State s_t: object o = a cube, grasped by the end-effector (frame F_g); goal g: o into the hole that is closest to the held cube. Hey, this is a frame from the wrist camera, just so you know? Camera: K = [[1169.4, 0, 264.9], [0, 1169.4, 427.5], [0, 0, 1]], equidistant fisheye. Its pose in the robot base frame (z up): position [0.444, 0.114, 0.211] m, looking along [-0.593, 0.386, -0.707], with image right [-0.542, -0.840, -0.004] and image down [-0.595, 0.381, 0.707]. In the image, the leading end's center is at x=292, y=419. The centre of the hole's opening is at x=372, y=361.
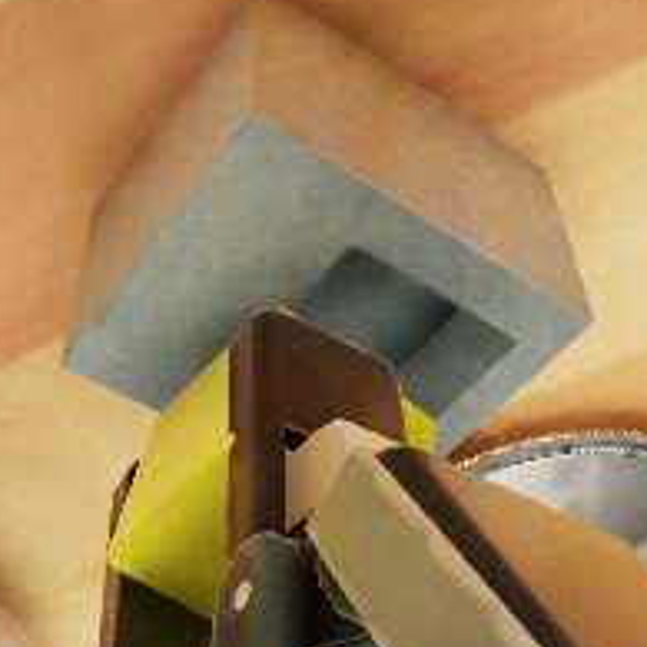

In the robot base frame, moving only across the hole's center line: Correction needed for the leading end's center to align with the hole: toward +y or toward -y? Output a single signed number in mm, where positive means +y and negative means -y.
-11.8

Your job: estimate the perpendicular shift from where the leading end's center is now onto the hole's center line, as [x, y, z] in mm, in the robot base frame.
[-3.1, -11.8, 0.0]

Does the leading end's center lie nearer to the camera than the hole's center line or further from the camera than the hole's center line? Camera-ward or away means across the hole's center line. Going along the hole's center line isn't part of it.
further

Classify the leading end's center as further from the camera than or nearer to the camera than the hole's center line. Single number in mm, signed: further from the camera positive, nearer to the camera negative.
2.8

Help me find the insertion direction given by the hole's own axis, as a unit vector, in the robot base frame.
[0.00, 0.00, -1.00]

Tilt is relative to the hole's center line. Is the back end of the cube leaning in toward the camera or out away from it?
toward

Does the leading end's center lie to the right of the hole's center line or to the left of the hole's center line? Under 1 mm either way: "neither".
left

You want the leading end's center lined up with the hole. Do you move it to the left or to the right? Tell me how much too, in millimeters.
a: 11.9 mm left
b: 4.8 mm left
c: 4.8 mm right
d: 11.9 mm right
d

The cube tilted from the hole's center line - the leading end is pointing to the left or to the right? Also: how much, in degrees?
right, 9°

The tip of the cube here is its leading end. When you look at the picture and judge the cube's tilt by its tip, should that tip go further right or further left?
The tip should go further left.

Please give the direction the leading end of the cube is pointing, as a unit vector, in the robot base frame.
[-0.16, -0.08, -0.98]
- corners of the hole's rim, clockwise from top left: x=351, y=242, x=519, y=341, x=389, y=461, x=226, y=381
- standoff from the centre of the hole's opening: 8.2 mm
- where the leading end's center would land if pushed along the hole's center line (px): x=291, y=380
